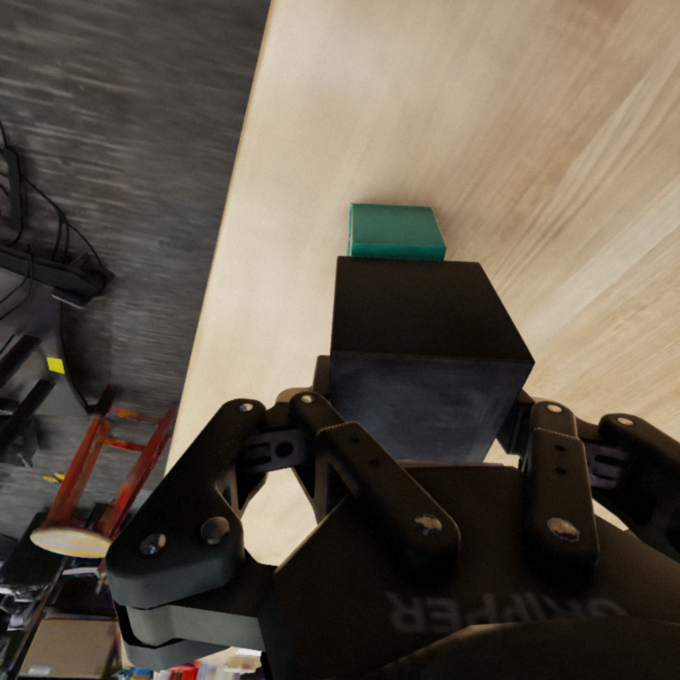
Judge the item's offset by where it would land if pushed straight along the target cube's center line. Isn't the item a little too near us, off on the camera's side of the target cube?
No

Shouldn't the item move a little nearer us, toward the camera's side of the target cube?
Yes

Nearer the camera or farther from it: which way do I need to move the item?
Nearer the camera.

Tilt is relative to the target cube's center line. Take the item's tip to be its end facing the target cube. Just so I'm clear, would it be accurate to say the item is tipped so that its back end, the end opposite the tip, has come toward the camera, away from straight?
Yes

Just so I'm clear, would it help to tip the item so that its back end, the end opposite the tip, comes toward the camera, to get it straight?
No
